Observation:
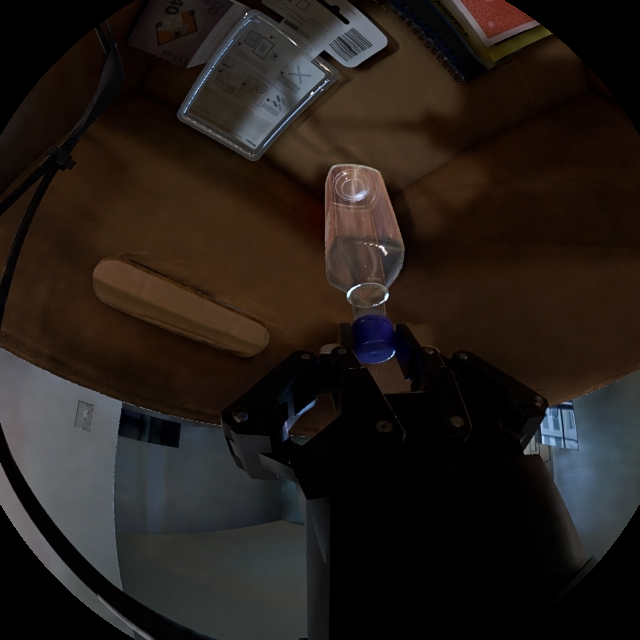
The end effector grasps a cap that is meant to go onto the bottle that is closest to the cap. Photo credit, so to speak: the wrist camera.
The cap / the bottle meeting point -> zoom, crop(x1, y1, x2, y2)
crop(340, 260, 440, 360)
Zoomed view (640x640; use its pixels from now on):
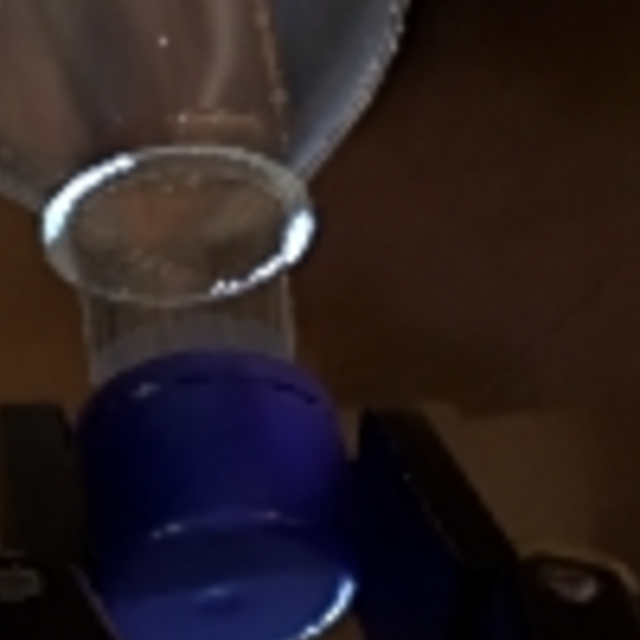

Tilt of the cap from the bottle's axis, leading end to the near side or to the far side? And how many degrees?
11° to the far side

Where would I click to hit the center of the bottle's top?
(192, 368)

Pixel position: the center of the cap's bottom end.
(202, 431)

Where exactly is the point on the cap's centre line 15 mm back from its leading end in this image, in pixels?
(214, 545)

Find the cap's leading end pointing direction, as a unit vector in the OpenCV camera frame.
[0.04, -0.77, 0.64]

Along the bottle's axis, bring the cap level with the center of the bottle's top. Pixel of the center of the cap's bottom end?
(195, 366)
